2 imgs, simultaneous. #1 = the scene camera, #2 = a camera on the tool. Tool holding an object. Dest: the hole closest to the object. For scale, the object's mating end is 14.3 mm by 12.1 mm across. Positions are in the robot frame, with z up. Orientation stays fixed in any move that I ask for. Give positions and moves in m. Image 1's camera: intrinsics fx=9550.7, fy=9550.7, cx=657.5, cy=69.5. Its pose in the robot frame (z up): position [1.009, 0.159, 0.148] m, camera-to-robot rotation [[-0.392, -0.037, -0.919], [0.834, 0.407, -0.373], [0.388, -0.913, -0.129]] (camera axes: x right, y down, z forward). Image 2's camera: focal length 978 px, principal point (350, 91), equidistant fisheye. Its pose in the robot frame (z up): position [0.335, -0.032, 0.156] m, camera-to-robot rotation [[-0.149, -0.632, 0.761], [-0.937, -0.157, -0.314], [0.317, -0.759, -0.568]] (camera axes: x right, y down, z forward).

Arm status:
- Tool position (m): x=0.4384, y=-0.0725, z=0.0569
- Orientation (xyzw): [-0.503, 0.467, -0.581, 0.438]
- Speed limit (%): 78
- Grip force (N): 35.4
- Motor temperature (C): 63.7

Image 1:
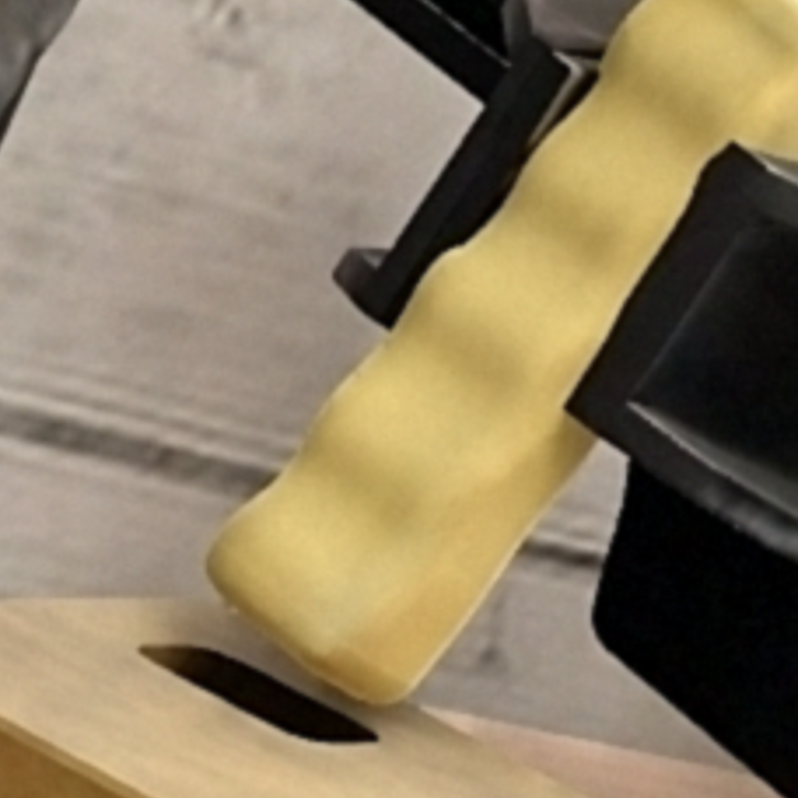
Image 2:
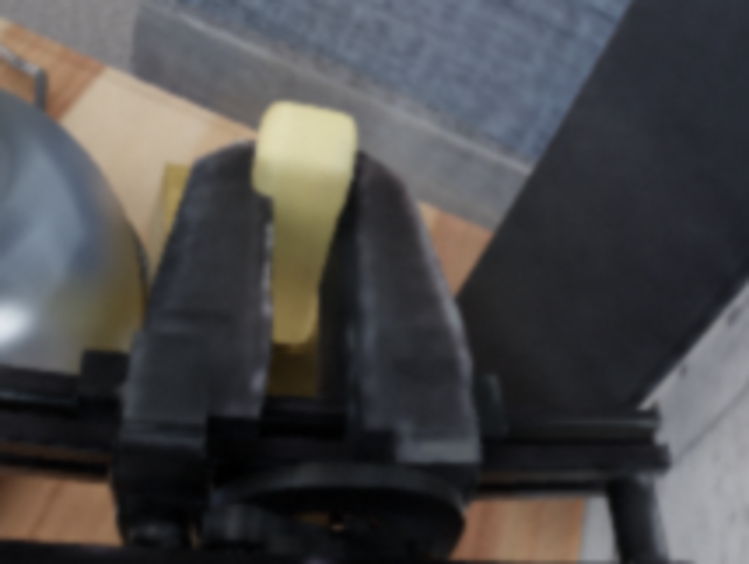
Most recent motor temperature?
63.7 C
